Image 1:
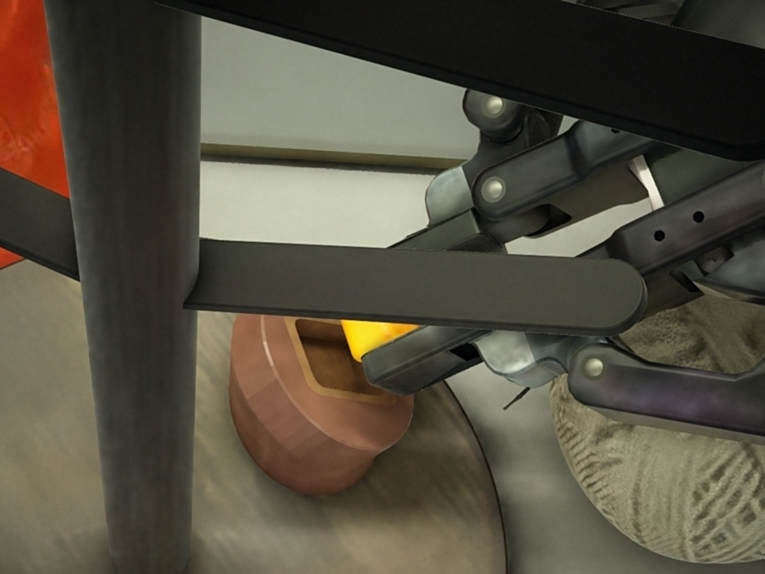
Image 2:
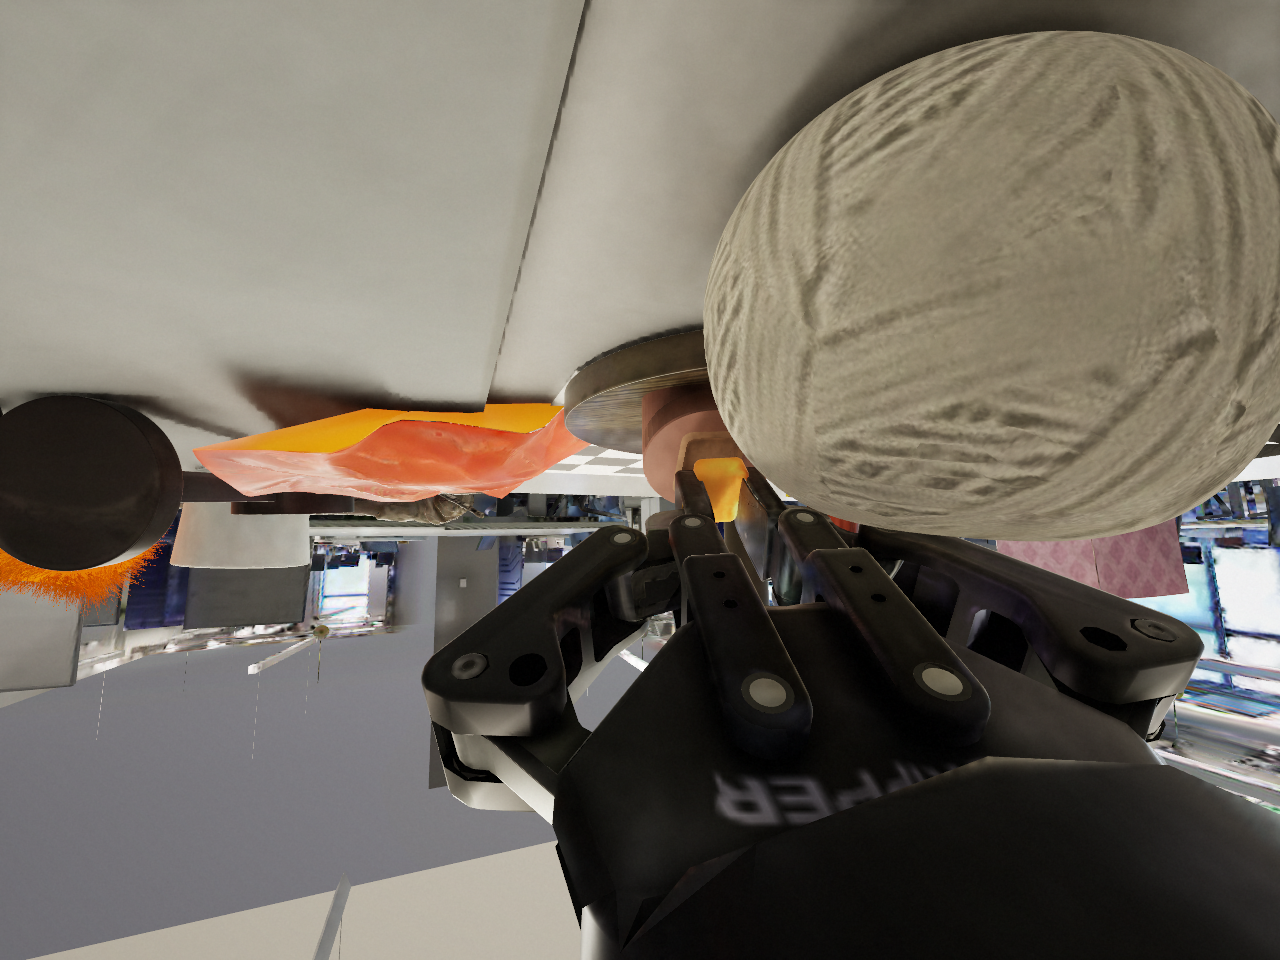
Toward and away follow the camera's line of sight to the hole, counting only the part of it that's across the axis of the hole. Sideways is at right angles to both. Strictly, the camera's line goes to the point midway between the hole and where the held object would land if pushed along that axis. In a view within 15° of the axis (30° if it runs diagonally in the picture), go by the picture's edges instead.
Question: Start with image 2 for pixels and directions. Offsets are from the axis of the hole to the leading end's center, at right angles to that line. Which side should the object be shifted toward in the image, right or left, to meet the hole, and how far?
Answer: Left, 0.6 mm
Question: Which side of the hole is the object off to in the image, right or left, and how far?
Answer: Right, 0.6 mm
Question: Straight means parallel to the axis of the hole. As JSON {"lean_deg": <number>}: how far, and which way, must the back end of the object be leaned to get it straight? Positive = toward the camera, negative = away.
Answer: {"lean_deg": -6}
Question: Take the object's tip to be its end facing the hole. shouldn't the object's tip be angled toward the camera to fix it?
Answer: yes
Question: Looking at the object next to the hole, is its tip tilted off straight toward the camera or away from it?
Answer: Its tip is tilted off away from the camera.
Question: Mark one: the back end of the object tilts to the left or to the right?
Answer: right
